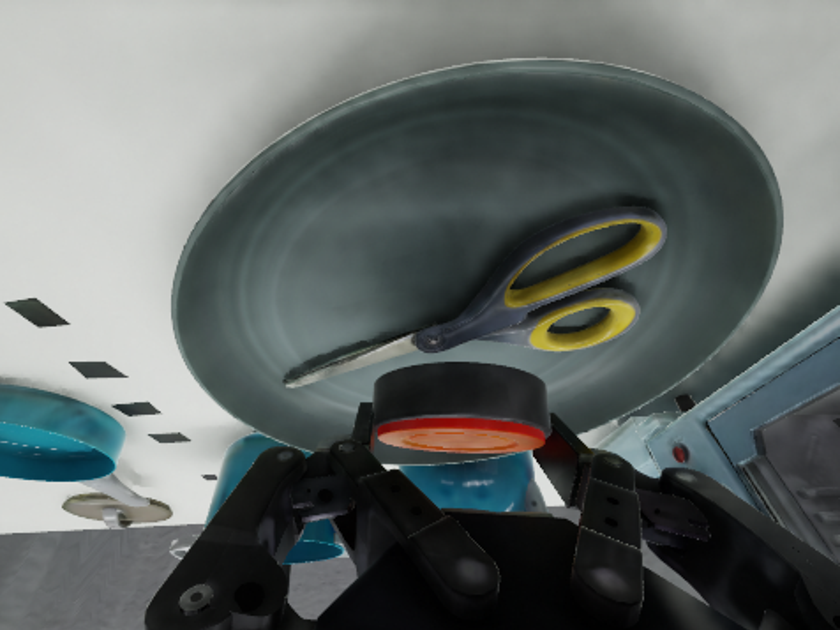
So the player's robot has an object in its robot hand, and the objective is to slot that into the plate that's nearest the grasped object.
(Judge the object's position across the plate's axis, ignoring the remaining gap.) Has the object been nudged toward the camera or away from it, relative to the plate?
Toward it

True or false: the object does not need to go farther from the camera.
False

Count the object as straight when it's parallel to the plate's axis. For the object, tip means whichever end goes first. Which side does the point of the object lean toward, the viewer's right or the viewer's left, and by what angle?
The viewer's right, 9°

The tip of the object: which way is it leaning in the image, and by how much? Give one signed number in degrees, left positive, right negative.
-9°

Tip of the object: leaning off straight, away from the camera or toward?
Toward

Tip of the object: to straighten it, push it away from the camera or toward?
Away

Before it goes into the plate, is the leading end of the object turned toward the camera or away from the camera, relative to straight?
toward
